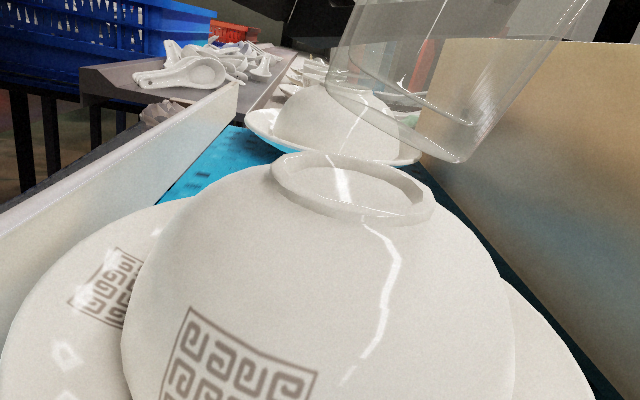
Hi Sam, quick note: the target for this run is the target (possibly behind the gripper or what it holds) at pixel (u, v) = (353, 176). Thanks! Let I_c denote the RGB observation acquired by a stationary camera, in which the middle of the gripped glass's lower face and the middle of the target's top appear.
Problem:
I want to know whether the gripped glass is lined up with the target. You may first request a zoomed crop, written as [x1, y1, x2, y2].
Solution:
[170, 0, 540, 370]
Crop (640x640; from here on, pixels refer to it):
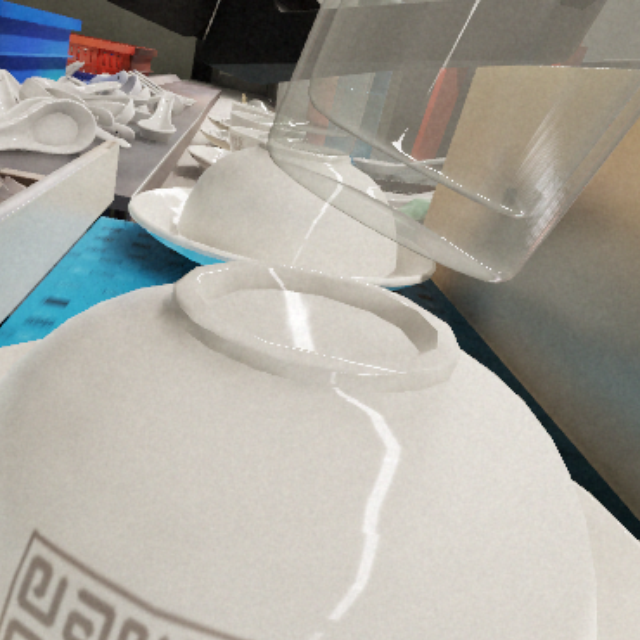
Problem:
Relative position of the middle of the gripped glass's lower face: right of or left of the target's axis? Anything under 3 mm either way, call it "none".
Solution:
right
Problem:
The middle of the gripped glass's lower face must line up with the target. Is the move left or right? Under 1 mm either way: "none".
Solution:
left
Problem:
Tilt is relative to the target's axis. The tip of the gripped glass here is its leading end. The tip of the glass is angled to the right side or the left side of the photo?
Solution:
It is angled to the left side.
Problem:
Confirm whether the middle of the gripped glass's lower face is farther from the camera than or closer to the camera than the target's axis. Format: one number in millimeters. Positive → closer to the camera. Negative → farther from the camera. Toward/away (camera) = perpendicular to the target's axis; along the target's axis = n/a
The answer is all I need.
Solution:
1.7
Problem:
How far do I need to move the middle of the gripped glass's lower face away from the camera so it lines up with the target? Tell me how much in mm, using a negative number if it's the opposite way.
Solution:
1.7
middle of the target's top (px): [317, 305]
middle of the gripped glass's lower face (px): [382, 218]
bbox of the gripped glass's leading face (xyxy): [262, 154, 503, 289]
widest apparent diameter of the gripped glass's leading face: 274 px
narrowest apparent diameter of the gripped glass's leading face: 31 px
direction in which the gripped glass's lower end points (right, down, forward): [-0.45, 0.82, 0.35]
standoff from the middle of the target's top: 15.9 mm
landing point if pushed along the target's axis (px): [355, 318]
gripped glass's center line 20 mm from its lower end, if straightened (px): [421, 73]
